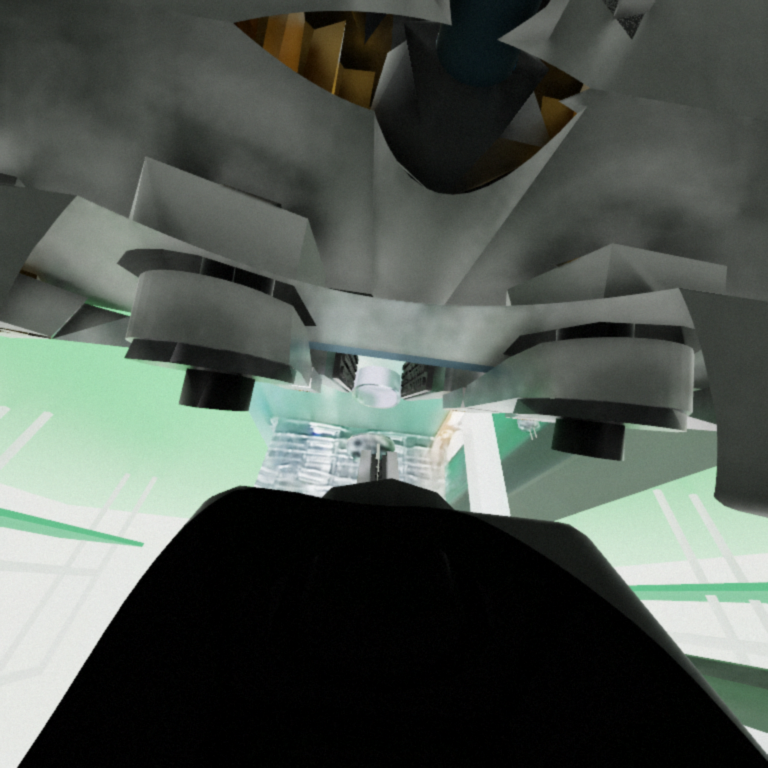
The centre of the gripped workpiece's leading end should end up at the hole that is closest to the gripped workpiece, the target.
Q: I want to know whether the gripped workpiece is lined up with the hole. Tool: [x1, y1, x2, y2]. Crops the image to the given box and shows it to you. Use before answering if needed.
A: [320, 360, 440, 480]
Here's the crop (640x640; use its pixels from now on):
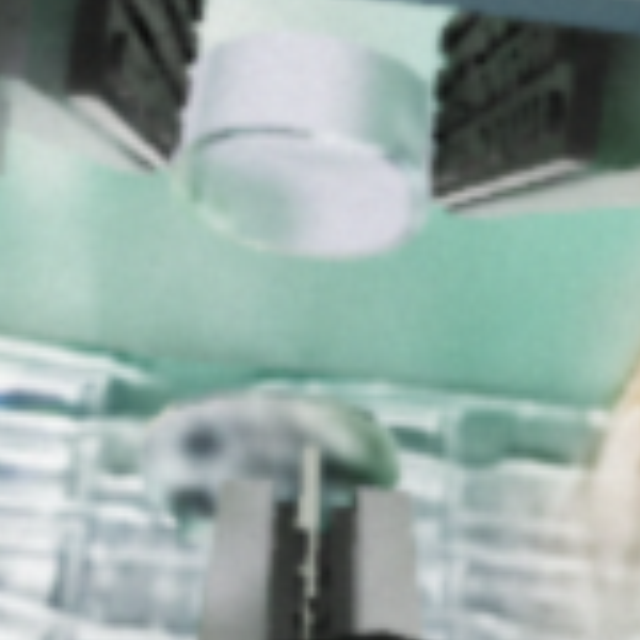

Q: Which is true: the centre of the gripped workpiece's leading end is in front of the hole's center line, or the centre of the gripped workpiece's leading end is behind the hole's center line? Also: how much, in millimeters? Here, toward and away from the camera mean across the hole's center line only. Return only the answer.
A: behind, 2.0 mm

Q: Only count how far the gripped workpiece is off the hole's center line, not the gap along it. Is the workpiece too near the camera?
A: No

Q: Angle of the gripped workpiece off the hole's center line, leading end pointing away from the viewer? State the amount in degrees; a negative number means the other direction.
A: 14.6

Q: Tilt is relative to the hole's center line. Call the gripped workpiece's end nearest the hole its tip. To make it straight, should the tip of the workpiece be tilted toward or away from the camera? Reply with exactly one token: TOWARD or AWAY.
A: TOWARD

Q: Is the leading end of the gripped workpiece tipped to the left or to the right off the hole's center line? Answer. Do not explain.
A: left

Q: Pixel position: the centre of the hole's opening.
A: (301,195)

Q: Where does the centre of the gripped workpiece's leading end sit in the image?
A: (269,462)

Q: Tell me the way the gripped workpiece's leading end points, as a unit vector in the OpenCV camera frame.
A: [0.00, -0.62, 0.79]

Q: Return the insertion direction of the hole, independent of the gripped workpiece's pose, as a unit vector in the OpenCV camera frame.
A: [0.08, -0.79, 0.61]

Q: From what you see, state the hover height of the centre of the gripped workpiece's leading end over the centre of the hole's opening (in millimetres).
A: 28.8 mm

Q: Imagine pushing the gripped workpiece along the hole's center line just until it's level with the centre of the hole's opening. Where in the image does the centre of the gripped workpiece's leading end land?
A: (301,205)

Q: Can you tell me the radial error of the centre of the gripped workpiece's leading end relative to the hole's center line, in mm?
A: 2.0 mm
